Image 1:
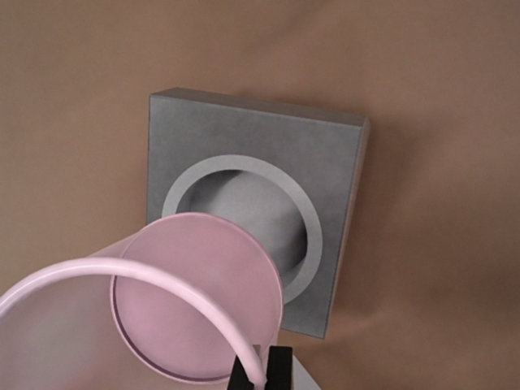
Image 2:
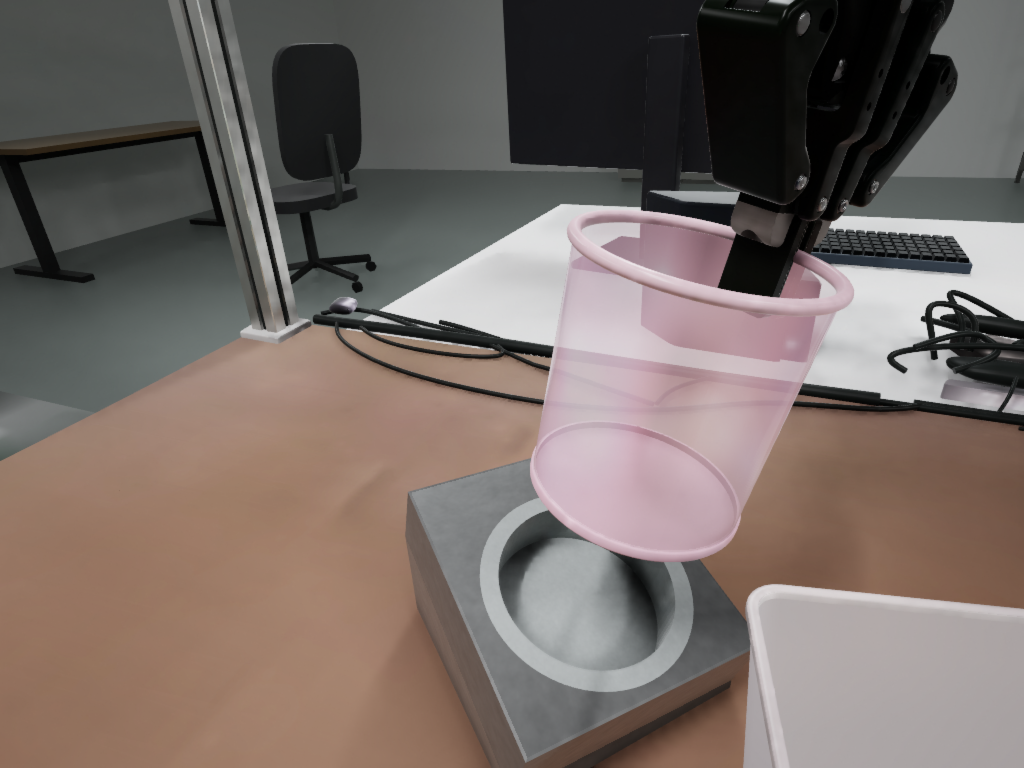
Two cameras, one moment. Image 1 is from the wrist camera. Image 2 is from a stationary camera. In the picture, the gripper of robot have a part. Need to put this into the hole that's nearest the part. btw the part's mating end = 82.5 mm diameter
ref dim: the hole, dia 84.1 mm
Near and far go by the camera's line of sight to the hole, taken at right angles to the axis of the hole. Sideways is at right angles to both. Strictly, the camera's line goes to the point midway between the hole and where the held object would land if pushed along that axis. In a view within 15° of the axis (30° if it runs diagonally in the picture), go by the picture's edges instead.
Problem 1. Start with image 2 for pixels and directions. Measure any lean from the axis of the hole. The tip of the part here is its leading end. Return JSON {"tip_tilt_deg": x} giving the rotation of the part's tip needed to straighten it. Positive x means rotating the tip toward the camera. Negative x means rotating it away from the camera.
{"tip_tilt_deg": -12}
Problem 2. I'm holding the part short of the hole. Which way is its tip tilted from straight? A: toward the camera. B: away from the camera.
A
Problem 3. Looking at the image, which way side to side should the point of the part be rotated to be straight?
Left
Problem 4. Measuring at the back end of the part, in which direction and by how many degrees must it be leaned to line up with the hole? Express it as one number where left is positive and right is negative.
-5°
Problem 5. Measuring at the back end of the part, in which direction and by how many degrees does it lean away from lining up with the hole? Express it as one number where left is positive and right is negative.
+5°
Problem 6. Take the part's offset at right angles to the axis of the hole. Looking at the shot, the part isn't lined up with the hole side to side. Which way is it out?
Right
